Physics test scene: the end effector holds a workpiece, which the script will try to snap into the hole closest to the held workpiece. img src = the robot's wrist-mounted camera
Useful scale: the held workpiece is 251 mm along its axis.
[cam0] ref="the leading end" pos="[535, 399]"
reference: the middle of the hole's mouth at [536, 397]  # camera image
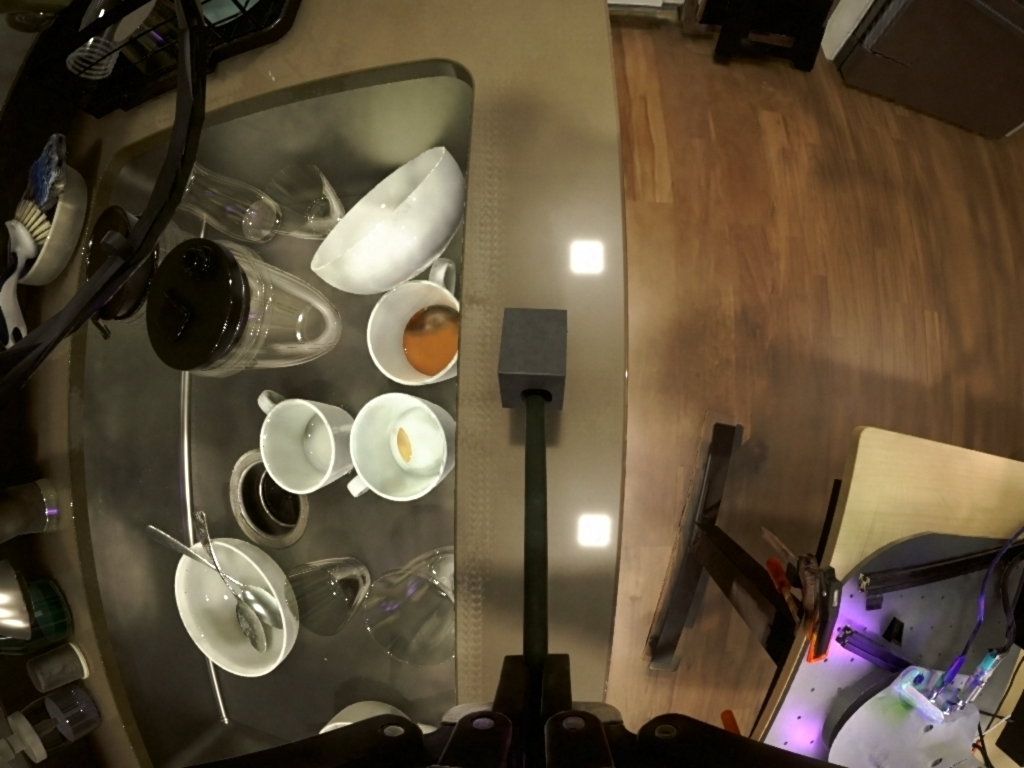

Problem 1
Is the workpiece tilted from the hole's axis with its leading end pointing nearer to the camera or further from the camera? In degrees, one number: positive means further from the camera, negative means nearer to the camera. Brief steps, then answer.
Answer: If it were straight, the workpiece would be seen about 61° from end-on
It's seen about 49° from end-on
Its rear end leans 61 - 49 = 12° nearer to the camera, so its leading end points further from the camera
Final answer: 12
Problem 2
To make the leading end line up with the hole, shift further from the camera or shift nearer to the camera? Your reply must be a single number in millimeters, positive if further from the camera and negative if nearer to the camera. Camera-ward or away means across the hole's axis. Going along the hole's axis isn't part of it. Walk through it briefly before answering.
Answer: Leading end at [535, 399], hole at [536, 397]
Gap along the axis ≈ 2.9 mm
Pushed straight in, it lands at [535, 393]
Its miss has a component of 3.7 px nearer to the camera
Scale that way ≈ 1.23 px/mm
Offset = 3.7 / 1.23 = 3.0 mm
Final answer: 3.0
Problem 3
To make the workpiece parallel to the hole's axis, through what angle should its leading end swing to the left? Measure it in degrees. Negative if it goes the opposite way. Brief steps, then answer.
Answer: Leading end at [535, 399]
50 mm back along its center line: [535, 512]
If it were straight, that would be at [527, 522]
The difference has a component of 8.0 px to the right
At about 2.91 px/mm, that's 8.0 / 2.91 = 2.7 mm
Its rear end leans asin(2.7 / 50) = 3° that way, so its leading end points to the left
Final answer: -3
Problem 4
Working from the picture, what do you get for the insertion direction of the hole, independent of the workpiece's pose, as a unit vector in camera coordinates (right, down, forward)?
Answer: [0.08, -0.86, 0.51]
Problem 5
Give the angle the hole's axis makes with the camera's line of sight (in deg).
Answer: 61 deg
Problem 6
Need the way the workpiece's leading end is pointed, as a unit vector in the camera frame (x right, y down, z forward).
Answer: [0.02, -0.73, 0.68]
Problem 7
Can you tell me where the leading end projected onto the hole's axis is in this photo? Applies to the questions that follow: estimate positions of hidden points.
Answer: [535, 403]
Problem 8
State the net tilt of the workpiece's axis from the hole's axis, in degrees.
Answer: 12 deg
